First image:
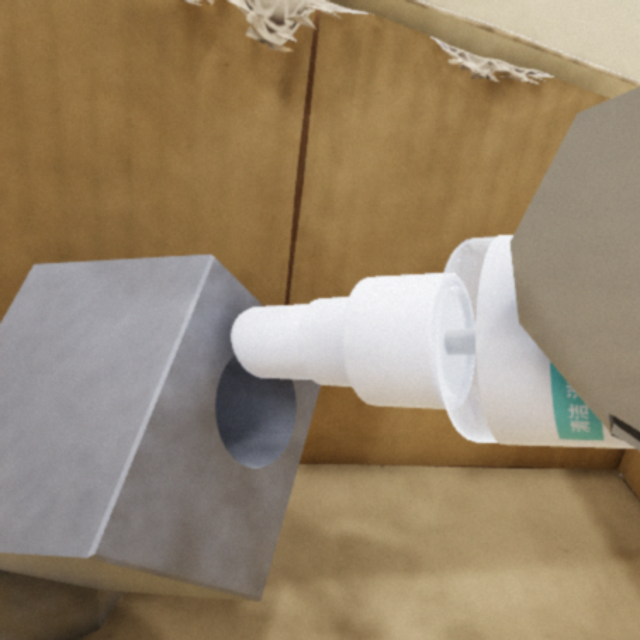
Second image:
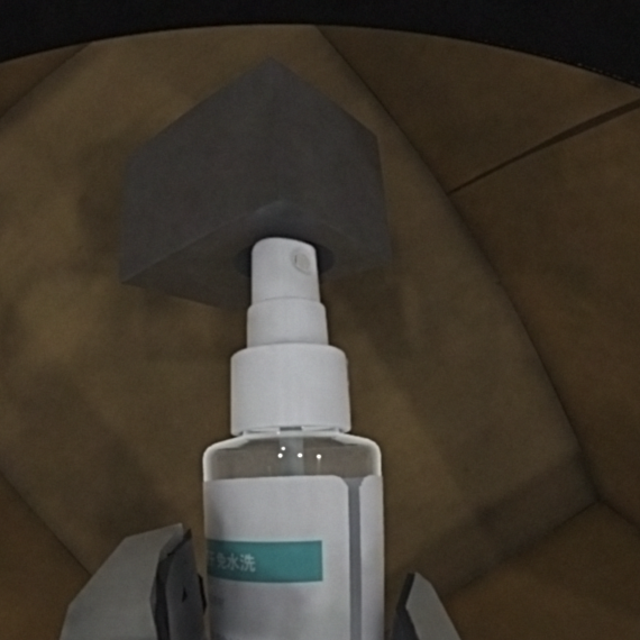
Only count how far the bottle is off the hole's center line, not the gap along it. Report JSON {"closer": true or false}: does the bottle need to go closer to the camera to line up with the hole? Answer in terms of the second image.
{"closer": false}
